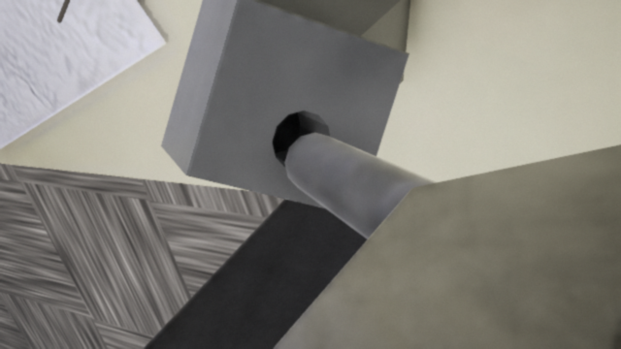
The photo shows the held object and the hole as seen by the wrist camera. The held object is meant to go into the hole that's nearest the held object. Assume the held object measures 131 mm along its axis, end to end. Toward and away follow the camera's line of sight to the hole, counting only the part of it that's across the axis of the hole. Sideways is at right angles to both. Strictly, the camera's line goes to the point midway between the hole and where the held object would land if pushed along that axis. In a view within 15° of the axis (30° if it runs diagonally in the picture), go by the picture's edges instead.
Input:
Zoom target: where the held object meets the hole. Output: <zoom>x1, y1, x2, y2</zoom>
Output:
<zoom>210, 0, 510, 300</zoom>
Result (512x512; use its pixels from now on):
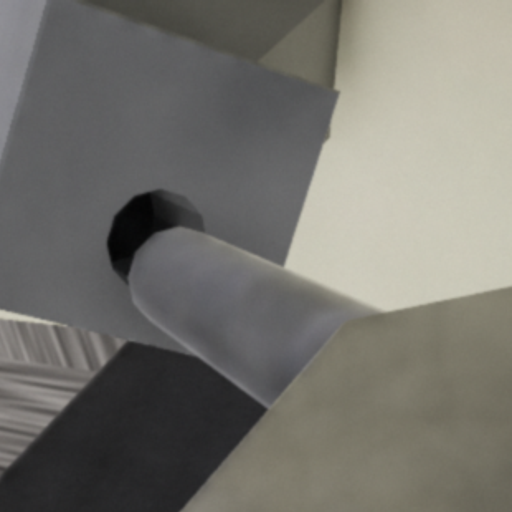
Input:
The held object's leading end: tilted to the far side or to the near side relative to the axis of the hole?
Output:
far side
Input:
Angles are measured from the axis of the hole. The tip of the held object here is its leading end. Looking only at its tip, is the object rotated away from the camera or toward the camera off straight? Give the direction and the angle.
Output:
Away from the camera, 4.5°
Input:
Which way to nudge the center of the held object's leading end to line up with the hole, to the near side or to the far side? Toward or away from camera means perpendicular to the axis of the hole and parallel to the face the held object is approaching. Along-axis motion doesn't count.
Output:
far side
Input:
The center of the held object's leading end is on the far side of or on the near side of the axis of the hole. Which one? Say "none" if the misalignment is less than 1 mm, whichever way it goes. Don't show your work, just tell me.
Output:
near side
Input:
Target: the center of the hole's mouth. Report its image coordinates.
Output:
(157, 241)
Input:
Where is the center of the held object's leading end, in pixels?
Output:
(173, 275)
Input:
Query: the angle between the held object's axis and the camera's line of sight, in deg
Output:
19.1°
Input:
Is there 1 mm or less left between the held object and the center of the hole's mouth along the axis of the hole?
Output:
no
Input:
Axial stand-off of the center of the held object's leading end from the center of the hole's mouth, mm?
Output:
22 mm
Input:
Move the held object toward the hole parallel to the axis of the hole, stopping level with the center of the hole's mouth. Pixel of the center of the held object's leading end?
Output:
(113, 239)
